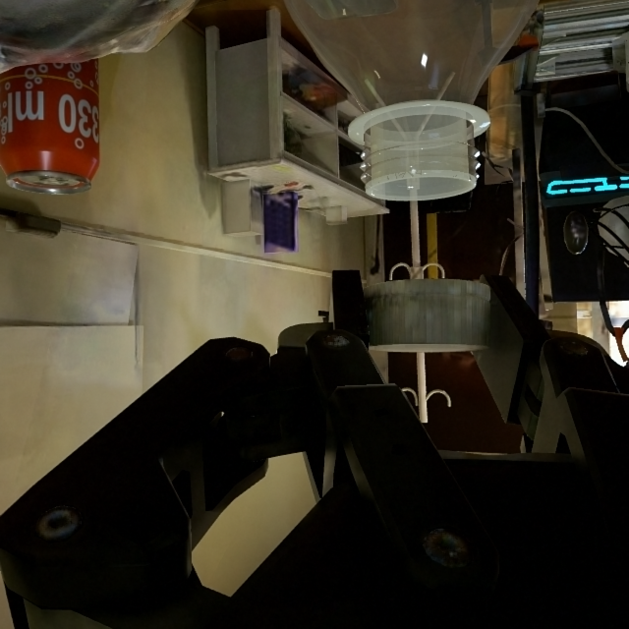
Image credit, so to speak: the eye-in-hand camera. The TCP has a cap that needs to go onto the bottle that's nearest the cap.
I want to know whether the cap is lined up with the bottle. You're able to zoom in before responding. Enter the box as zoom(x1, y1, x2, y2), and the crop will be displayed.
zoom(290, 170, 540, 420)
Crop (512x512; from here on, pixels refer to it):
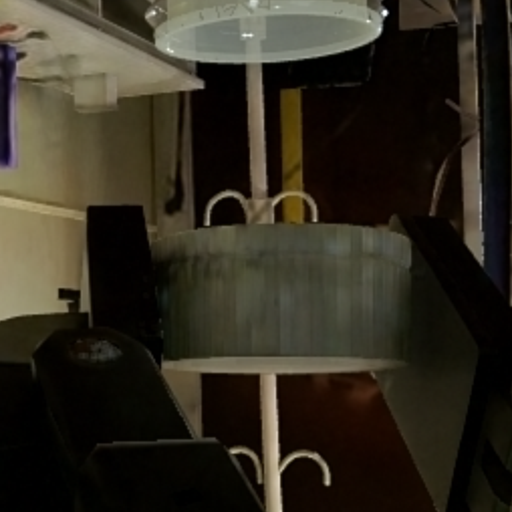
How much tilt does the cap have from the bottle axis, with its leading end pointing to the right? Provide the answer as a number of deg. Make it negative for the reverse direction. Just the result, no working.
1
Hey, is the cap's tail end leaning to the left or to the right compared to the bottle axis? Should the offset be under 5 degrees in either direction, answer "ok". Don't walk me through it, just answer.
ok
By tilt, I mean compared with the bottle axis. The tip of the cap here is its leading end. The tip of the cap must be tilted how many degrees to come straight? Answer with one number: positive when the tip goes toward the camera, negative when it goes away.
+5°
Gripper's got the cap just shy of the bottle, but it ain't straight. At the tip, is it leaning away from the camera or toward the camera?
Away
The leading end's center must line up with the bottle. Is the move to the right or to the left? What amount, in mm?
0.5 mm left
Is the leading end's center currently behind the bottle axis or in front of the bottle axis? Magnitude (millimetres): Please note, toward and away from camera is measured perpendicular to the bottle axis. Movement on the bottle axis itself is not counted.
10.6 mm behind
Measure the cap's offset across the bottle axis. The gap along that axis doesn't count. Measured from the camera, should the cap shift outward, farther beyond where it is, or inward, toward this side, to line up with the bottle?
Inward
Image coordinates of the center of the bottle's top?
(267, 40)
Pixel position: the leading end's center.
(278, 243)
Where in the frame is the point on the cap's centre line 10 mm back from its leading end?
(279, 327)
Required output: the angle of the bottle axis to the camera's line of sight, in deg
78
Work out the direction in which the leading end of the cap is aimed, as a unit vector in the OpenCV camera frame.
[0.01, -0.99, 0.12]
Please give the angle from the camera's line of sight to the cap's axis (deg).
81
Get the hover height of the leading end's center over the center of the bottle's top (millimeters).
22.1
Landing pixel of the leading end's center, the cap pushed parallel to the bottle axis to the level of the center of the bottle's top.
(272, 59)
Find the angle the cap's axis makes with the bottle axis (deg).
6
